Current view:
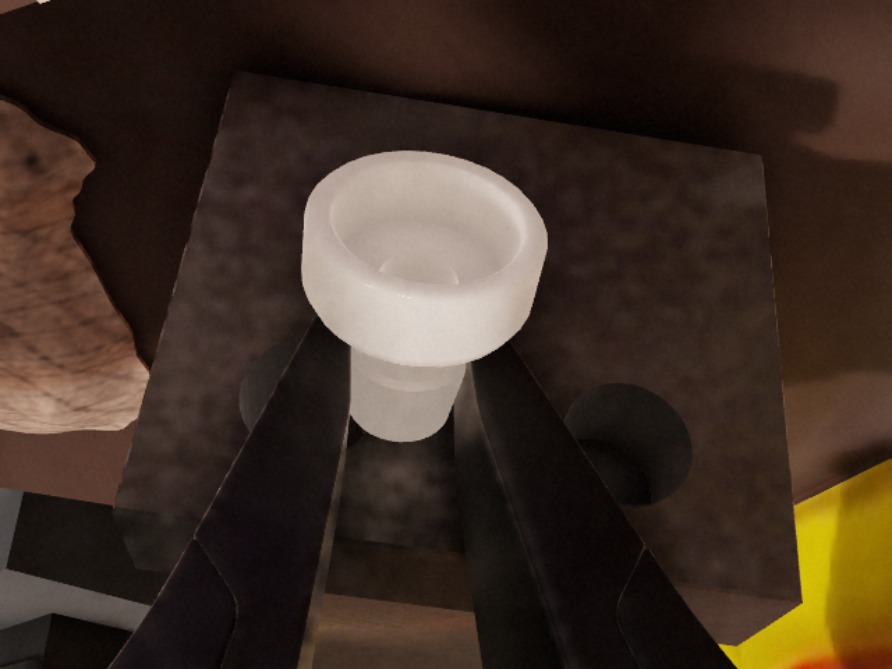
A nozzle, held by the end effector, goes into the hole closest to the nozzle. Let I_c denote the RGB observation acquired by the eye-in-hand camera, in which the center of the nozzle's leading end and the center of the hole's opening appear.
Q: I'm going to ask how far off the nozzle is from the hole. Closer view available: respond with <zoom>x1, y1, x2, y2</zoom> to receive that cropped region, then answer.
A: <zoom>170, 40, 690, 560</zoom>
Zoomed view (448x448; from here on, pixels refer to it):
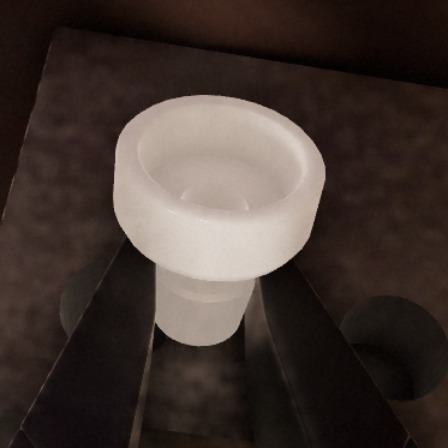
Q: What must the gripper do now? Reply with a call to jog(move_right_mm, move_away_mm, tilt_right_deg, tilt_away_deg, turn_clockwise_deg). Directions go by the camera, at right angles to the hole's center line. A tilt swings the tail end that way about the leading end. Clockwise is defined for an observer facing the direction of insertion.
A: jog(-10.8, 1.4, 0, -16, 0)
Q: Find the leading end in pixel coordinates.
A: (196, 315)
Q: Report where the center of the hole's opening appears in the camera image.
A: (119, 307)
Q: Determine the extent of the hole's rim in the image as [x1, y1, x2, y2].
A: [59, 256, 178, 361]
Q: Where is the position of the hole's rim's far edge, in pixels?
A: (126, 256)
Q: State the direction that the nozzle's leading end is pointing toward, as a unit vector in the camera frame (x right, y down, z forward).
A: [-0.14, 0.72, 0.68]
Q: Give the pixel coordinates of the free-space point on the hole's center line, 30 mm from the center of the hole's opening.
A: (122, 185)
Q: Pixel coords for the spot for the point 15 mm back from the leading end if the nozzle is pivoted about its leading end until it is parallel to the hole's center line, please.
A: (207, 261)
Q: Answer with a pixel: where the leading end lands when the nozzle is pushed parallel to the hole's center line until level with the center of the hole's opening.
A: (194, 324)
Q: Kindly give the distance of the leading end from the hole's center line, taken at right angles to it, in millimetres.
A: 11
